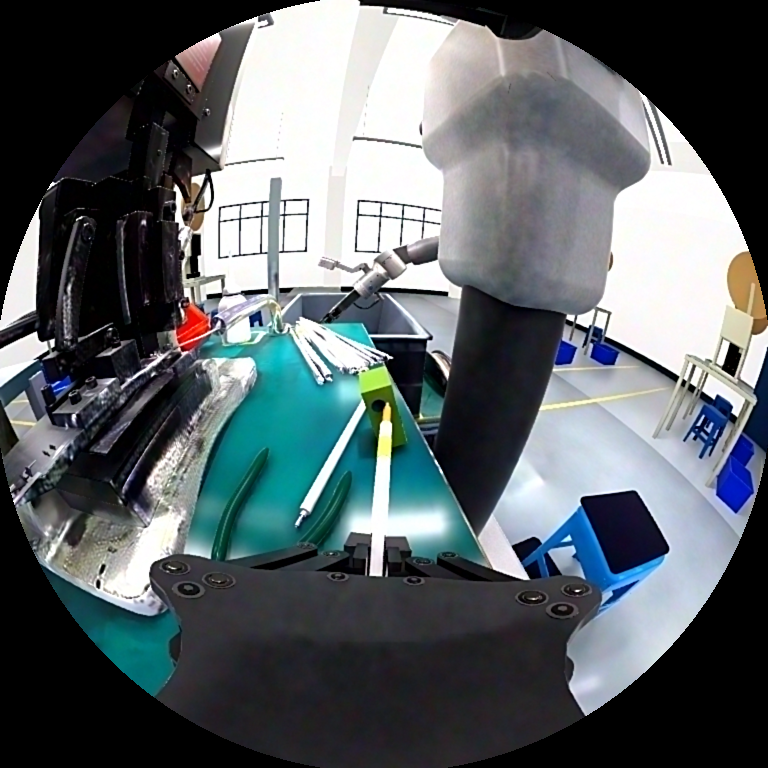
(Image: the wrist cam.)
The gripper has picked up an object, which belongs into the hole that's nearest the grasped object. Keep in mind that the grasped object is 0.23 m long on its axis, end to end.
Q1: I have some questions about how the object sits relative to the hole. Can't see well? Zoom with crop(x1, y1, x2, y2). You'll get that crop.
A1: crop(330, 350, 430, 450)
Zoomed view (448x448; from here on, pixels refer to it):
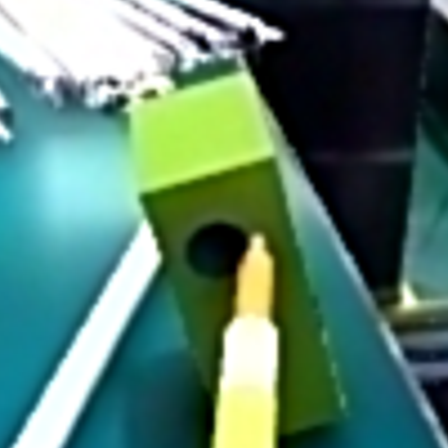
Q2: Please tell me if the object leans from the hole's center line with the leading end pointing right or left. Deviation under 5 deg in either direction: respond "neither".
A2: right
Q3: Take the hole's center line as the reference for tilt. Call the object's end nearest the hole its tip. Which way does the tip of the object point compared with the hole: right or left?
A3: Right
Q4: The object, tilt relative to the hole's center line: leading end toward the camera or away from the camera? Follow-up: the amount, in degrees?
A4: 0 deg
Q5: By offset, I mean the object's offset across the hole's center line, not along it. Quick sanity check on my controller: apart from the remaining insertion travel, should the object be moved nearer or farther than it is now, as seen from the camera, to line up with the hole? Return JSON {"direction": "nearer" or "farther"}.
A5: {"direction": "farther"}
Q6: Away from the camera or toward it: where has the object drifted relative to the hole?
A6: Toward it
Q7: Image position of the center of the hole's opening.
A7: [218, 251]
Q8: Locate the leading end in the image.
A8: [257, 241]
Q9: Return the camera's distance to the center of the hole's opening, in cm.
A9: 19.9 cm
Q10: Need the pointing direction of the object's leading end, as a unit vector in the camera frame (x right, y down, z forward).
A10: [0.05, -0.49, 0.87]
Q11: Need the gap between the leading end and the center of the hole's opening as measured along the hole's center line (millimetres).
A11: 2.7 mm
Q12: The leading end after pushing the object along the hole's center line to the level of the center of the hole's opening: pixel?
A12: [255, 232]
